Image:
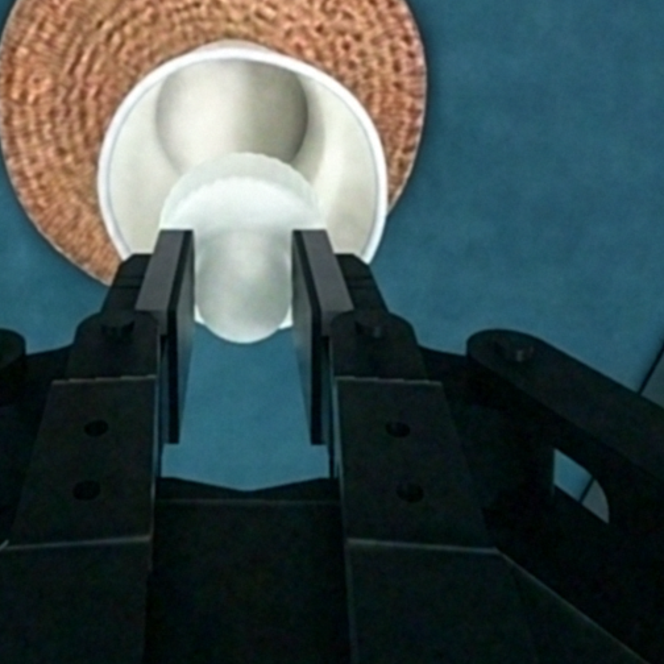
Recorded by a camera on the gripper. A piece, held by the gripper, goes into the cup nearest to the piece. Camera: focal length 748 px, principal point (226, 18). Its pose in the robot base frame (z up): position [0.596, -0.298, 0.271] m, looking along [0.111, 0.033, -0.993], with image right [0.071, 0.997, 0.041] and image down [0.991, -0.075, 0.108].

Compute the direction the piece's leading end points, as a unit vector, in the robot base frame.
[-0.12, 0.06, -0.99]
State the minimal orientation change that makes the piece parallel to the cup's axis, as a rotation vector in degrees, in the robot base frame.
[-4, -7, 0]
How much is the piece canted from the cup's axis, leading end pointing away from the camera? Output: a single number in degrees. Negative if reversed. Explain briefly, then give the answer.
If it were straight, the piece would be seen about 22° from end-on
It's seen about 29° from end-on
Its back end leans 29 - 22 = 7° away from the camera, so its leading end points toward the camera
=> -7
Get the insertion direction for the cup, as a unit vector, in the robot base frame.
[0.00, 0.00, -1.00]
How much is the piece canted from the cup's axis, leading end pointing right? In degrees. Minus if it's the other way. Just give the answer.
4
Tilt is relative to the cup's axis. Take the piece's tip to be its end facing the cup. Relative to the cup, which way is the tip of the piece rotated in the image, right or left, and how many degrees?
Right, 4 degrees
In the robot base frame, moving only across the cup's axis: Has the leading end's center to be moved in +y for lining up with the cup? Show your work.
Move right ≈ 1.4 mm, along [-0.10, 1.00, 0.00]
Move away from the camera ≈ -4.3 mm, along [1.00, 0.10, 0.00]
y: 1.4 × 1.0 + -4.3 × 0.1 = 1.0 mm
=> yes
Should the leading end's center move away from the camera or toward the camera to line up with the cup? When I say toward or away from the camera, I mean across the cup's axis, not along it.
toward
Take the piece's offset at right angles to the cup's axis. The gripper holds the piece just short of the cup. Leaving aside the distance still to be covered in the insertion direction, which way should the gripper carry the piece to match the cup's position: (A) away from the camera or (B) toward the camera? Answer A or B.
B
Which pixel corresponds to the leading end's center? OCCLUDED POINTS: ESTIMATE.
(242, 228)
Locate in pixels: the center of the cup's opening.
(242, 193)
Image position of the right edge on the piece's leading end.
(324, 217)
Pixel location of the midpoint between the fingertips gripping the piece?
(243, 289)
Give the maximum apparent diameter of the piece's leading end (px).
165 px
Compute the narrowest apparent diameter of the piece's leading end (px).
150 px
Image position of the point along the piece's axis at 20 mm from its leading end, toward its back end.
(243, 276)
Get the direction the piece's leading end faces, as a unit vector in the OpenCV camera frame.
[0.01, -0.23, 0.97]
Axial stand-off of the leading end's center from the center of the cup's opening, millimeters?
11.5 mm
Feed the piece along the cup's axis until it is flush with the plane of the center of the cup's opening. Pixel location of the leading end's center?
(239, 211)
